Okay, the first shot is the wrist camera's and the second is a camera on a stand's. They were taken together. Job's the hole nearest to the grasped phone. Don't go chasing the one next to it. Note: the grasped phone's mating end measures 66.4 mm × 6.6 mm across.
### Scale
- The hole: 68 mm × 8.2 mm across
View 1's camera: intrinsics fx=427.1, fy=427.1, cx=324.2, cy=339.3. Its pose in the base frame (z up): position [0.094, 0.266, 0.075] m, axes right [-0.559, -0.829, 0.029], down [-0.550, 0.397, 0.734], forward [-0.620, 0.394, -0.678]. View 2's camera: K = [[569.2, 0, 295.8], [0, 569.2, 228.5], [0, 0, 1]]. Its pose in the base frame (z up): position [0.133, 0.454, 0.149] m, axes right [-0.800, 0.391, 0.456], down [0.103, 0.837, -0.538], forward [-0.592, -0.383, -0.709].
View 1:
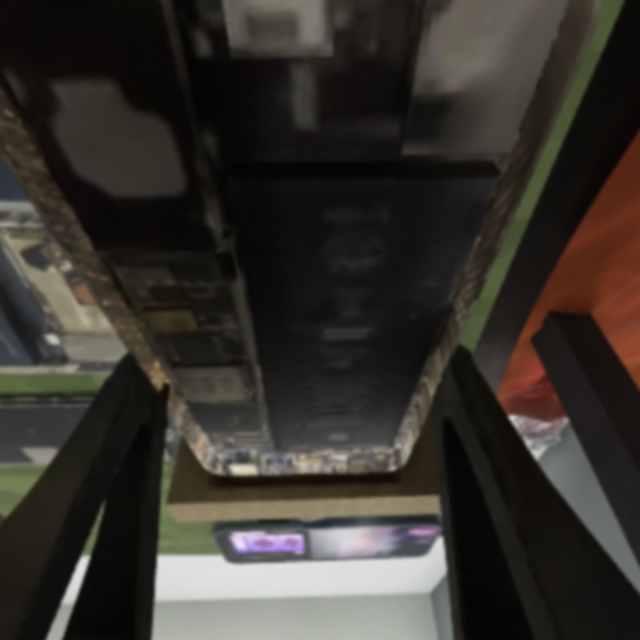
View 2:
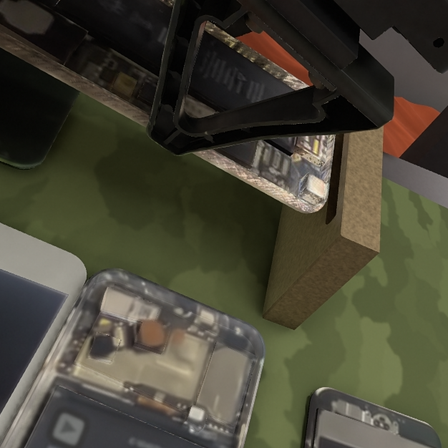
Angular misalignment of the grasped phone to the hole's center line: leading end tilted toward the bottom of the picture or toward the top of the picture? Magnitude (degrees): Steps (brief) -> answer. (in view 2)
Leading end at [329, 160]
50 mm back along its center line: [222, 95]
If it were straight, that would be at [216, 106]
The difference has a component of 12.3 px toward the top of the picture
At about 2.67 px/mm, that's 12.3 / 2.67 = 4.6 mm
Its tail end leans asin(4.6 / 50) = 5° that way, so its leading end points toward the bottom of the picture
Answer: 5 degrees down

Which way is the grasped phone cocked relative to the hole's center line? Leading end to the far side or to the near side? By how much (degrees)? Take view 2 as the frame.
4 degrees to the far side
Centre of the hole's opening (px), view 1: [307, 473]
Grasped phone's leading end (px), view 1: [306, 466]
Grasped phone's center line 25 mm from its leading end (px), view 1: [303, 437]
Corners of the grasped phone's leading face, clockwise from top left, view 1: [225, 459], [386, 456], [388, 473], [224, 477]
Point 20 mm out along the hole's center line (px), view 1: [304, 445]
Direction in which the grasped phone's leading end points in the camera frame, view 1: [0.00, 0.59, 0.81]
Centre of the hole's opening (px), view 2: [337, 159]
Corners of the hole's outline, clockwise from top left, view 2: [347, 101], [335, 215], [324, 228], [337, 114]
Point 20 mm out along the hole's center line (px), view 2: [293, 138]
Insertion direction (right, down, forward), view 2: [0.88, 0.38, 0.28]
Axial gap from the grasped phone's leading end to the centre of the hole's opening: 2.4 mm
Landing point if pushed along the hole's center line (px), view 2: [335, 162]
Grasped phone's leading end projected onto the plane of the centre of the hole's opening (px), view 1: [306, 469]
